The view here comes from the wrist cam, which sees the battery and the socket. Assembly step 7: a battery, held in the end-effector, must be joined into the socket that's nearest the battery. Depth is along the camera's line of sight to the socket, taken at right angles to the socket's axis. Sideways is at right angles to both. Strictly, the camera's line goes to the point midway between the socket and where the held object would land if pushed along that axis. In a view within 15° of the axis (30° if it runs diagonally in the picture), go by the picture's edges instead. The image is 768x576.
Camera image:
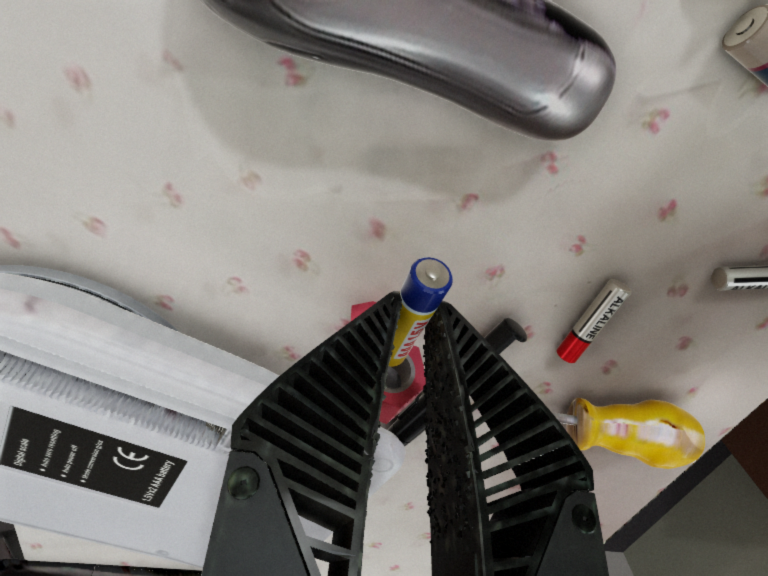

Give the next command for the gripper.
Tilt the battery's tail end 3° towards the camera, pivoting on its leading end. Shift the battery 3.4 mm right and 1.0 mm towards the camera. Then slide it straight in.
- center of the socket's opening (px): (391, 369)
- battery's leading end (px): (389, 352)
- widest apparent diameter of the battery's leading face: 33 px
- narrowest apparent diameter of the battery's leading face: 29 px
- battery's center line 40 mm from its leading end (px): (428, 282)
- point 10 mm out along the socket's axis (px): (398, 358)
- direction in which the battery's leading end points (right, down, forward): [-0.22, 0.53, 0.82]
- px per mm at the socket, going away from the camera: 2.9
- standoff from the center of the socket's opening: 8.2 mm
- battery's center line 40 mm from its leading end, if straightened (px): (425, 289)
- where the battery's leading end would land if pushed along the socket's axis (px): (384, 361)
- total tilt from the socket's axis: 3°
